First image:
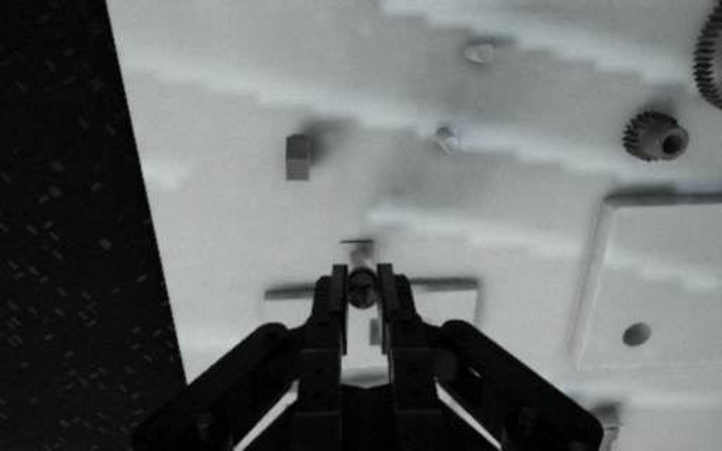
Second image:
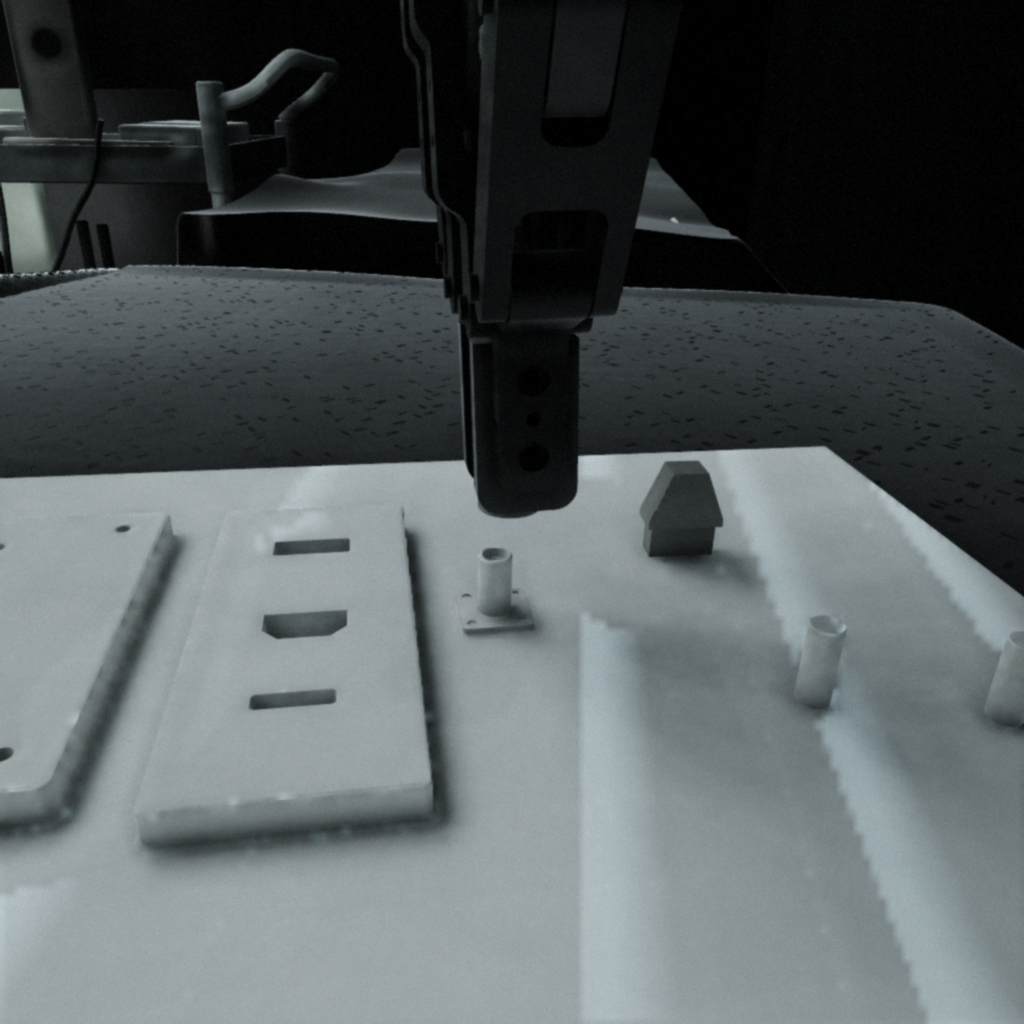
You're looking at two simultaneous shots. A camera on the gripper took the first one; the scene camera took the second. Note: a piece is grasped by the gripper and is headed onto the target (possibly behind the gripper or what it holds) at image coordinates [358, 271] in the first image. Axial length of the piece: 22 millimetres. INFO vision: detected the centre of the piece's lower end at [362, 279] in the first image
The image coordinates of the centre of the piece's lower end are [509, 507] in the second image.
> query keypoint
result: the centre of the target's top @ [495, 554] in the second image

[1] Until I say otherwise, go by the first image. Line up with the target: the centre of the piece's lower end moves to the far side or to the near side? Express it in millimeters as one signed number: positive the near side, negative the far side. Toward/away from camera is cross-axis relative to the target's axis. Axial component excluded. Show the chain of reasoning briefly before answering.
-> The first image: leading end at [362, 279], target at [358, 271]
The second image: leading end at [509, 507], target at [495, 554]
Let g be the gap along the axis, d the offset away from the first image's camera, and s the offset to the right in the first image
s ≈ 1.0 mm
In the first image it looks 3.9 mm out along the axis: 0.51 g + 0.86 d = 3.9
In the second image it looks 11.0 mm out along the axis: 0.88 g - 0.13 d - 0.46 s = 11.0
Solving: g = 12.6 mm, d = -2.9 mm
Answer: -2.9

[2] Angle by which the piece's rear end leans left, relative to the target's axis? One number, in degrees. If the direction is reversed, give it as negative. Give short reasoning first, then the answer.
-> Leading end at [362, 279]
20 mm back along its center line: [362, 303]
If it were straight, that would be at [366, 303]
The difference has a component of 3.3 px left
At about 2.32 px/mm, that's 3.3 / 2.32 = 1.4 mm
Its rear end leans asin(1.4 / 20) = 4° that way, so its leading end points right
Answer: +4
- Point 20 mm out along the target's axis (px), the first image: [362, 293]
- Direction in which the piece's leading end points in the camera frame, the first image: [-0.01, -0.42, 0.91]
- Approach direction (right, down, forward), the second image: [-0.02, 0.90, 0.43]
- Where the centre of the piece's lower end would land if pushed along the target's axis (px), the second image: [508, 554]
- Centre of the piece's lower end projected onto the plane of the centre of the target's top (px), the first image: [360, 266]
